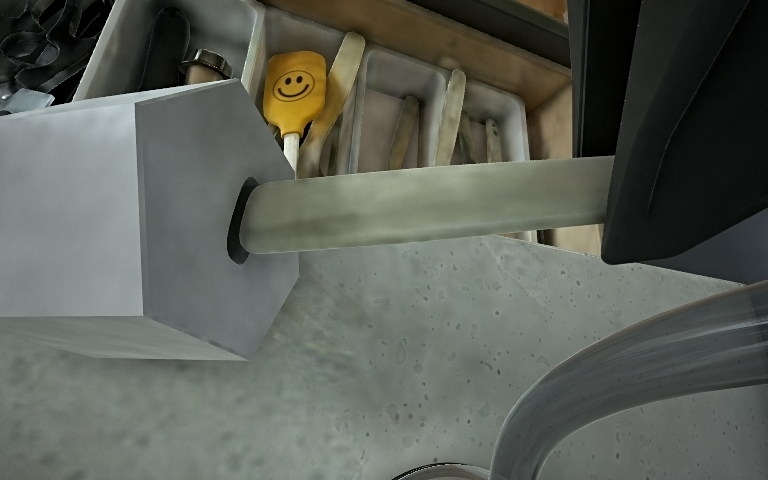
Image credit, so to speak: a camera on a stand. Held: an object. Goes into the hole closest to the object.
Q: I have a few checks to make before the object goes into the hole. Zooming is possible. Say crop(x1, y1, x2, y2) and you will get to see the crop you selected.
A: crop(180, 70, 550, 440)
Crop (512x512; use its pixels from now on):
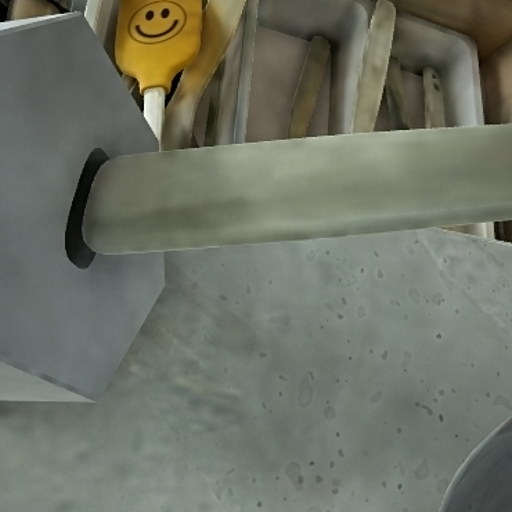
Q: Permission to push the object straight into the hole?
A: Yes. It's lined up and straight, so push it straight in.
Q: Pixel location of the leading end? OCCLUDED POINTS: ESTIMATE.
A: (94, 205)
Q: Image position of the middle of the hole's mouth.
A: (91, 206)
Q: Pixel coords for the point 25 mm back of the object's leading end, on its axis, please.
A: (242, 192)
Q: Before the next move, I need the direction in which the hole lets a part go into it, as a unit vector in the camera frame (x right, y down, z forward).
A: [-0.98, 0.04, 0.18]
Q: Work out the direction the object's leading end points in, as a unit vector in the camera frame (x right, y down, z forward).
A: [-0.98, 0.07, 0.18]
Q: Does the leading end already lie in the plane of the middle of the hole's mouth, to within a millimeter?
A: yes
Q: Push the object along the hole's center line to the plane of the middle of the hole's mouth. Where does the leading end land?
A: (92, 205)
